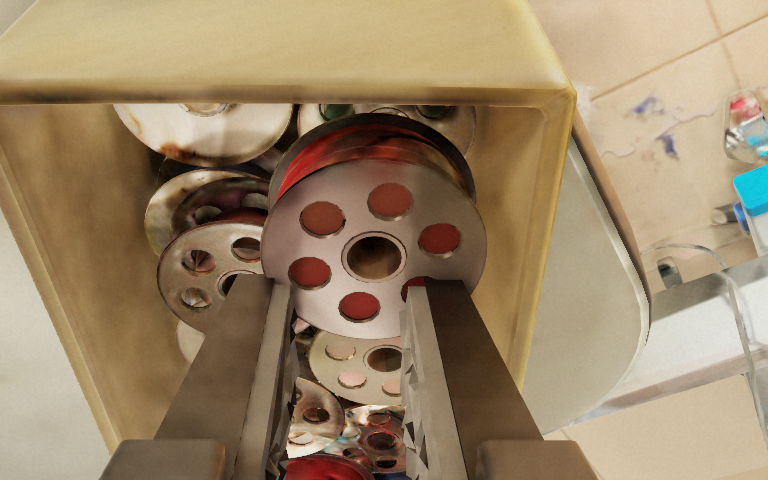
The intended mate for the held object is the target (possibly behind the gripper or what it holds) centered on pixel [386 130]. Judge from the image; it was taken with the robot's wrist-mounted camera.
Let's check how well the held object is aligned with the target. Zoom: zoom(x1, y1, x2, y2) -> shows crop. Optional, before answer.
zoom(160, 20, 560, 420)
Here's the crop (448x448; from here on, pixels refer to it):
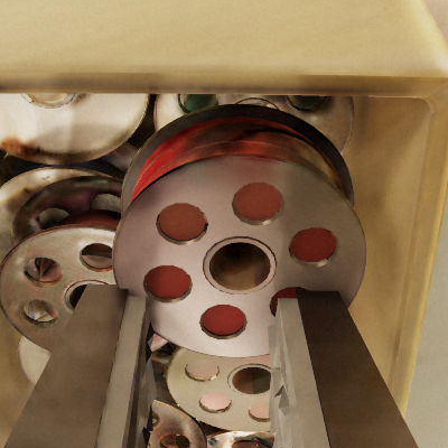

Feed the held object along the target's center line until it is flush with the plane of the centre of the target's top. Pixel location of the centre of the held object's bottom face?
(238, 119)

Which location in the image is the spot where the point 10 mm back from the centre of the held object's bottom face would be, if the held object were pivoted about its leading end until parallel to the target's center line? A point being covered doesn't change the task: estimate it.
(237, 267)

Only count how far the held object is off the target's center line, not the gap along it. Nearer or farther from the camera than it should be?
nearer

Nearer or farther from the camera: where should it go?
farther

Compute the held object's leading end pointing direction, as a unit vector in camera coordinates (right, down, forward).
[-0.03, -0.60, 0.80]

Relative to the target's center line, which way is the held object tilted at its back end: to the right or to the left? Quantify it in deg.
1° right

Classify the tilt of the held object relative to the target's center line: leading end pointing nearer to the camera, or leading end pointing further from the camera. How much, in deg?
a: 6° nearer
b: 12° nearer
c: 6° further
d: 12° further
c

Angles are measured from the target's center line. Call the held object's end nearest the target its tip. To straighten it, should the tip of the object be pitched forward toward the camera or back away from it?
The tip should be pitched forward toward the camera.

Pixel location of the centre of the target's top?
(254, 123)

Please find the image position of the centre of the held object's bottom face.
(237, 206)

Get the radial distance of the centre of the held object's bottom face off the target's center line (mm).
2.1
